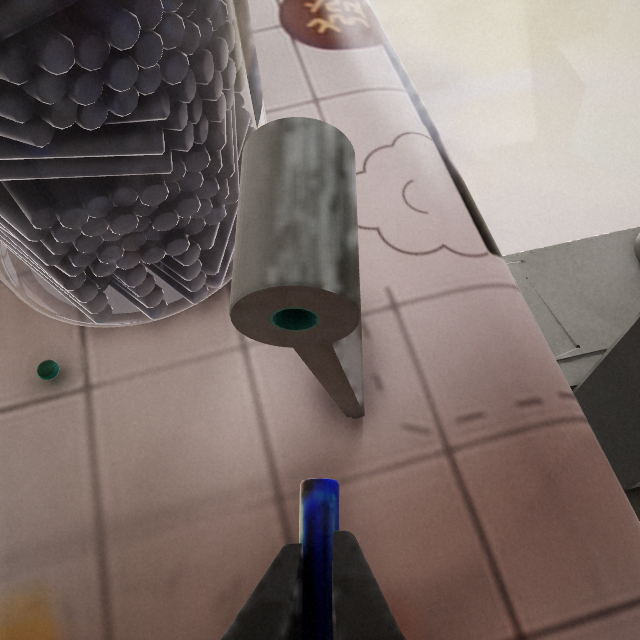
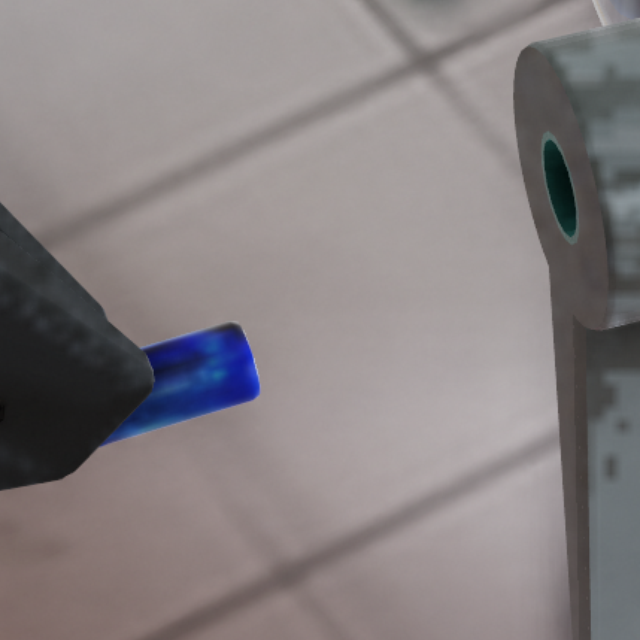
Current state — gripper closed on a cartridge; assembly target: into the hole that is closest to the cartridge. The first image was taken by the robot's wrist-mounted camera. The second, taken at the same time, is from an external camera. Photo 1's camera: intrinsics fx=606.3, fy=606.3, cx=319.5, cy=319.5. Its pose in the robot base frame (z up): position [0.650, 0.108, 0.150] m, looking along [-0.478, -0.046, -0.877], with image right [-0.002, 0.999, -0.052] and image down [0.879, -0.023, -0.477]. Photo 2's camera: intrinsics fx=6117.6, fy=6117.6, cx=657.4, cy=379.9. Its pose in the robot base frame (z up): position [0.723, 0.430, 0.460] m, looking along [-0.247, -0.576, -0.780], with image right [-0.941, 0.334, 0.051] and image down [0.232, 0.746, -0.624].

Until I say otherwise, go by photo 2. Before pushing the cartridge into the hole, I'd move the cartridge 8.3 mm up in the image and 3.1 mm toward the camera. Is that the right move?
Not yet. Tilt the cartridge's rear end 3° up in the image and 5° toward the camera, pivoting on its leading end. Then make that move, and push it straight in.
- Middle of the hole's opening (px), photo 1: (295, 319)
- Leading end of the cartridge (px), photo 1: (319, 480)
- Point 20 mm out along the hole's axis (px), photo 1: (292, 414)
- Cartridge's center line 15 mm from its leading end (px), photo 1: (319, 566)
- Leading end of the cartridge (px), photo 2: (250, 357)
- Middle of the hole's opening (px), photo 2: (560, 188)
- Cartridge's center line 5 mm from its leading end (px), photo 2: (196, 374)
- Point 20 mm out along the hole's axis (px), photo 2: (347, 238)
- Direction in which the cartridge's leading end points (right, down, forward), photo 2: [0.94, -0.29, 0.16]
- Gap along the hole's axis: 30.5 mm
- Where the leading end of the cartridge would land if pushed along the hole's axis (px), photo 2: (573, 280)
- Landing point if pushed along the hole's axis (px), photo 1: (320, 336)
